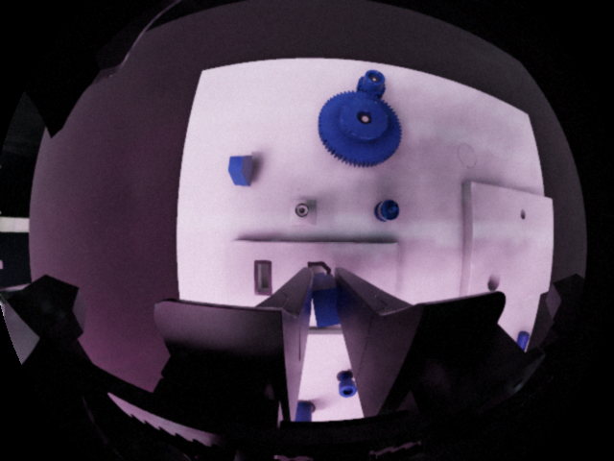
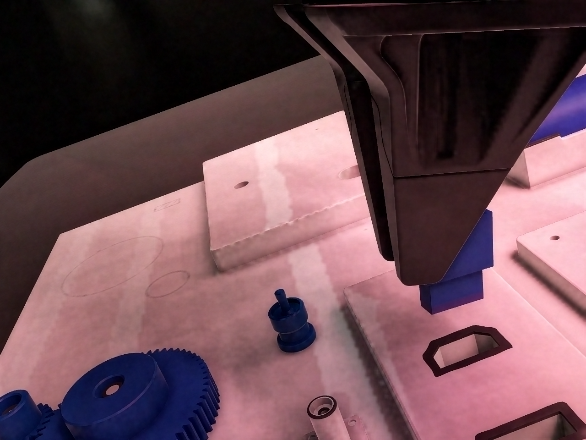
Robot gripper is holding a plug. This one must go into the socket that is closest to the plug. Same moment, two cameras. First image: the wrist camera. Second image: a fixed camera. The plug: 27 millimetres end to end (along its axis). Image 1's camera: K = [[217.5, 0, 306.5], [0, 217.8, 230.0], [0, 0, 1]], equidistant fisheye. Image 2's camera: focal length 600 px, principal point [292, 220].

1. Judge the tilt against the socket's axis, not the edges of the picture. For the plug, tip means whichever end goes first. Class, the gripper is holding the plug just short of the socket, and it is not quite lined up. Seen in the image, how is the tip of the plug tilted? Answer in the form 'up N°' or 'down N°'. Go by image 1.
up 11°

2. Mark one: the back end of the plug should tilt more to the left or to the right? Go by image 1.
left

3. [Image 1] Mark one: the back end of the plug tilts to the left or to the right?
right

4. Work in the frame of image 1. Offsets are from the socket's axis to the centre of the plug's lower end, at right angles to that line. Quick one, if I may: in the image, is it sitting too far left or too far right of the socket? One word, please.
right

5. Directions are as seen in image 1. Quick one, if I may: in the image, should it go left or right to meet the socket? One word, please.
left

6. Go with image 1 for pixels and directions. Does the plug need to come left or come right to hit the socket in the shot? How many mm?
Left, 1.6 mm
